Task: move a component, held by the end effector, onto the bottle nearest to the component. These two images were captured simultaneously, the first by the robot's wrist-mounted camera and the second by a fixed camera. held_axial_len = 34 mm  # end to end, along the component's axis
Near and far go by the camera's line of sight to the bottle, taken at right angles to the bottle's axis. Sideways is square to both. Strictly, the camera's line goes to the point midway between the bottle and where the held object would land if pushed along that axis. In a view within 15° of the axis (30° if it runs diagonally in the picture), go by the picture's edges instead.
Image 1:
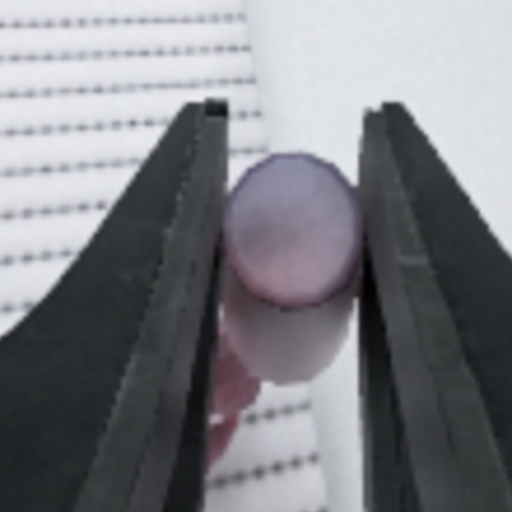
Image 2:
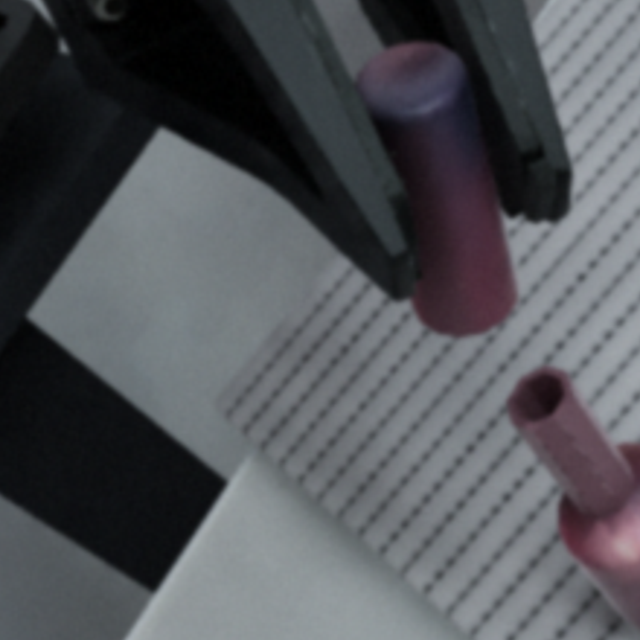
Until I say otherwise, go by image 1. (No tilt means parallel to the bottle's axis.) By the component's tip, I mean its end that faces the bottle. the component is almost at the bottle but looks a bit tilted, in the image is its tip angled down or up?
its tip is angled down.
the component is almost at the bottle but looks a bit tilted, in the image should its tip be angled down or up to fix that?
its tip should be angled up.
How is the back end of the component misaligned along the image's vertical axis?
Tilted up
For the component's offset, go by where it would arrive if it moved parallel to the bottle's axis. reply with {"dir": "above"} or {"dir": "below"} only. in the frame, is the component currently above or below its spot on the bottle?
{"dir": "above"}
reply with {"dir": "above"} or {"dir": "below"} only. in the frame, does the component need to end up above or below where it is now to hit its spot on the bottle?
{"dir": "below"}
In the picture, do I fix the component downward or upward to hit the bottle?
Fix it downward in the picture.
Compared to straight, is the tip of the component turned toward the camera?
No
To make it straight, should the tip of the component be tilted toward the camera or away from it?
The tip should be tilted 14° toward the camera.
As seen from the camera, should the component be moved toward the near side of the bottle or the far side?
near
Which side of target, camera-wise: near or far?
Far.
